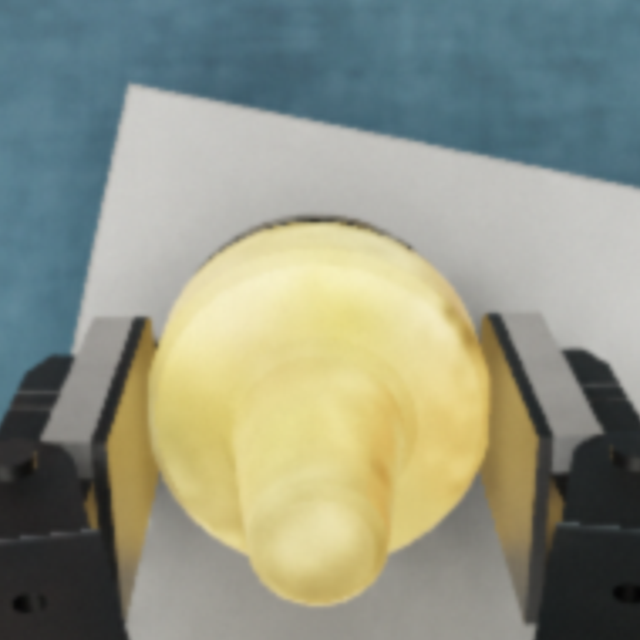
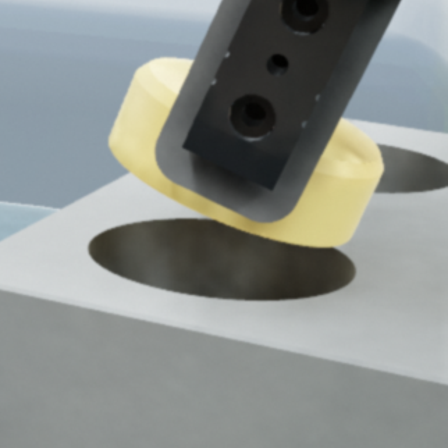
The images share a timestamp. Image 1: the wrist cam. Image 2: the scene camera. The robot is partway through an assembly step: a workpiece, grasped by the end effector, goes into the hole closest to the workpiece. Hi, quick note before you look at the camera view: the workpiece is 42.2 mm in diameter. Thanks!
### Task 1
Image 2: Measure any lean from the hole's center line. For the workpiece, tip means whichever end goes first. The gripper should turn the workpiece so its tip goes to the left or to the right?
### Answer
So the tip goes to the right.
